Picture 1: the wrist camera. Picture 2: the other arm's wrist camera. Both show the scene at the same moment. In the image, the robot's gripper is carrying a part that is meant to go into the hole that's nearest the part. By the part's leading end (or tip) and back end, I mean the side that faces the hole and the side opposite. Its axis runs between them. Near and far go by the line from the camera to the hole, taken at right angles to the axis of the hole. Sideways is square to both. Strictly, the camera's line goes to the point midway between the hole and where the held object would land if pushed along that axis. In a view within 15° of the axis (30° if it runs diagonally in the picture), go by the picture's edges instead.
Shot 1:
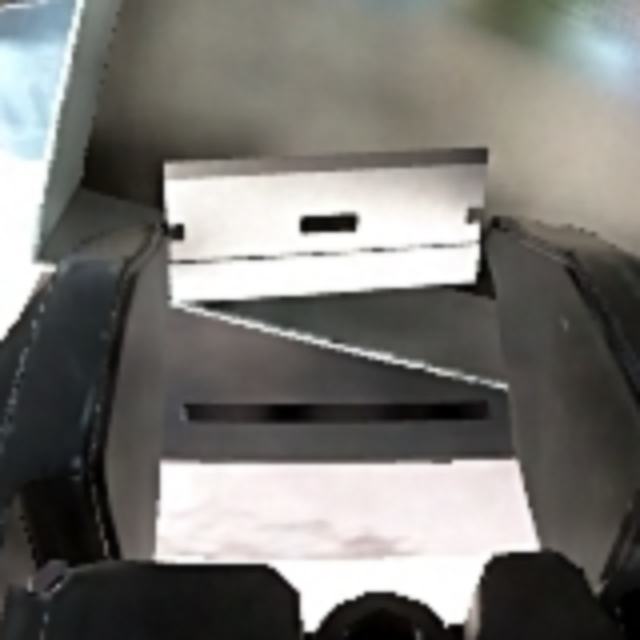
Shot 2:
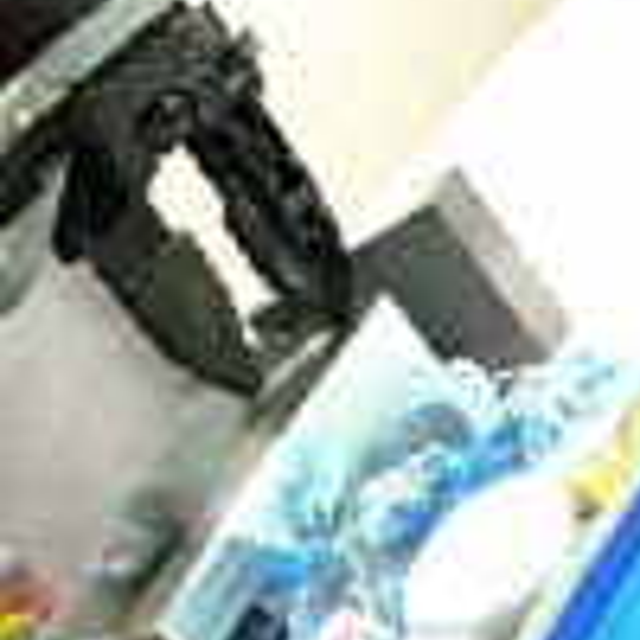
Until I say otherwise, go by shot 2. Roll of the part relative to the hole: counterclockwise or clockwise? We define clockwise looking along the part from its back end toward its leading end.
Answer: Counterclockwise
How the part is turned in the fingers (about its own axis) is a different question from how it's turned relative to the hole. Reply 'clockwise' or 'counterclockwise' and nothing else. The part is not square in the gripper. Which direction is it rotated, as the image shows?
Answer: counterclockwise
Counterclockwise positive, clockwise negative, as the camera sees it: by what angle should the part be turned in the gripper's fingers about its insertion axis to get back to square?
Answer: -6°
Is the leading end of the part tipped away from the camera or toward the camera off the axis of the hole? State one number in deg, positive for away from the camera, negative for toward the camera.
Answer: 2
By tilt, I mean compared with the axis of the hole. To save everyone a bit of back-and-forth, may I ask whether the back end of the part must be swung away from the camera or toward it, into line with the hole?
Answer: Away
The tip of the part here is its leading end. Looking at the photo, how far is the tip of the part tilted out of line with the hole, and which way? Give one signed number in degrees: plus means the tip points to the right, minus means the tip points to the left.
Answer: 5°
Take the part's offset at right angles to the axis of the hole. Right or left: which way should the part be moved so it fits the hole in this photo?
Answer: left
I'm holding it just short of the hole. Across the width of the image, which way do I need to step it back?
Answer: To the left.
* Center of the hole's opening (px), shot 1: (338, 413)
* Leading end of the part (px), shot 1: (326, 292)
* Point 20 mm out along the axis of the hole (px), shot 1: (344, 284)
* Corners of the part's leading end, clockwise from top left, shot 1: (172, 299), (472, 278), (474, 283), (172, 304)
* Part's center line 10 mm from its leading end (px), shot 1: (329, 224)
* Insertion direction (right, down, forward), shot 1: [0.00, 0.92, 0.40]
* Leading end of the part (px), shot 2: (312, 341)
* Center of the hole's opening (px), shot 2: (329, 298)
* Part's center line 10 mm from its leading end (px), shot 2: (296, 363)
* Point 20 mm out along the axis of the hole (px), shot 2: (301, 345)
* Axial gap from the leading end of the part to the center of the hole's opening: 18 mm
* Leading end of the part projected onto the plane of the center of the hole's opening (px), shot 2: (338, 300)
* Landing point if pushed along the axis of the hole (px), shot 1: (323, 404)
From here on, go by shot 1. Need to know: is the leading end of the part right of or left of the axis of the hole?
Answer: Left
